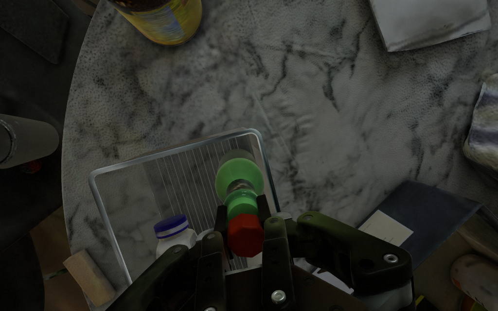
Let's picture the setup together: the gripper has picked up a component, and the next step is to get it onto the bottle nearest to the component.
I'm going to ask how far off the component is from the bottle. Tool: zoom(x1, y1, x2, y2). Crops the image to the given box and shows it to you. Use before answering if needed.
zoom(190, 180, 290, 280)
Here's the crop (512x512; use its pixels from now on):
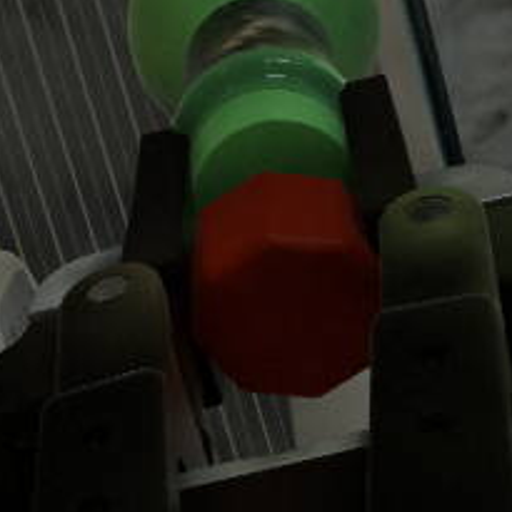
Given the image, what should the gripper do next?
Swing the component's back end 12° nearer to the camera, pivoting on its leading end. Shift the component 4.4 mm nearer to the camera. Then push it straight on.
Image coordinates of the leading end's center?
(285, 253)
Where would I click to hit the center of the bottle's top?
(278, 200)
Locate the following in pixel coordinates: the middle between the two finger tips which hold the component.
(281, 167)
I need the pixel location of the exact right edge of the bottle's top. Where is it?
(363, 189)
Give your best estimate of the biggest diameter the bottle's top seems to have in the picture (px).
170 px
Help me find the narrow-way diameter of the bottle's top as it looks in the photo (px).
161 px
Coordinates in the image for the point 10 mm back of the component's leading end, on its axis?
(291, 304)
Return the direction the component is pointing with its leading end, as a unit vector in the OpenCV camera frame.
[-0.08, -0.35, 0.93]
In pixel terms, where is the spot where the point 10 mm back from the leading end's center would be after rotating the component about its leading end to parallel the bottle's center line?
(290, 289)
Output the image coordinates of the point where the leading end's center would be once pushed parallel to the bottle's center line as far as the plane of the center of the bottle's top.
(283, 232)
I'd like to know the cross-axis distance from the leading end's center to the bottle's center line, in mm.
4.4 mm
